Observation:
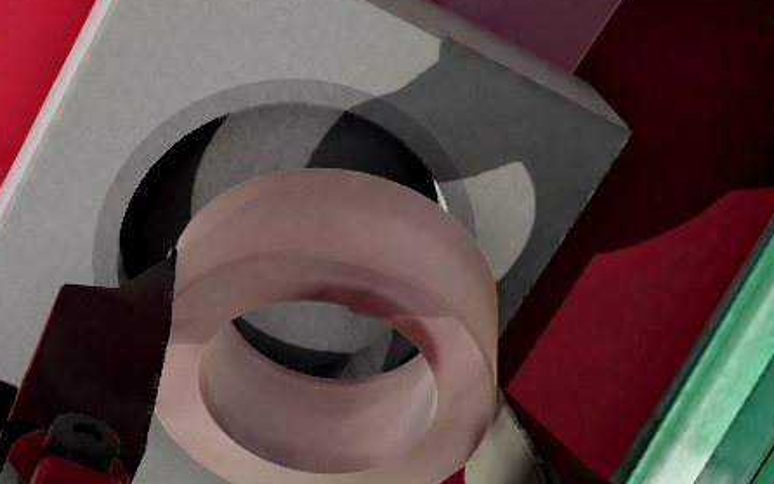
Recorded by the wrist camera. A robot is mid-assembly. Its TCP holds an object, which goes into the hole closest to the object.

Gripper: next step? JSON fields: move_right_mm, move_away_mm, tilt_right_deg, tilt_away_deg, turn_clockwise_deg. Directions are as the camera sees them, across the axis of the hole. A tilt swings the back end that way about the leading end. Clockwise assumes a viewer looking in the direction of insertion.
{"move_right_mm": -4.7, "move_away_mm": -1.0, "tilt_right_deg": 15, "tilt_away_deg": -12, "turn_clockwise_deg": 0}
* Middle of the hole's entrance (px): (286, 261)
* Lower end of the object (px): (331, 298)
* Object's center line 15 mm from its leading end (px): (318, 382)
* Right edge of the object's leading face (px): (497, 290)
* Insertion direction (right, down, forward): [-0.09, -0.36, 0.93]
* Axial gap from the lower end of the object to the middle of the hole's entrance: 11 mm
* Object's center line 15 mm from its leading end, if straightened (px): (346, 357)
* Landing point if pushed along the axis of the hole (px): (322, 260)
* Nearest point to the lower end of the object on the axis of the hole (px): (294, 299)
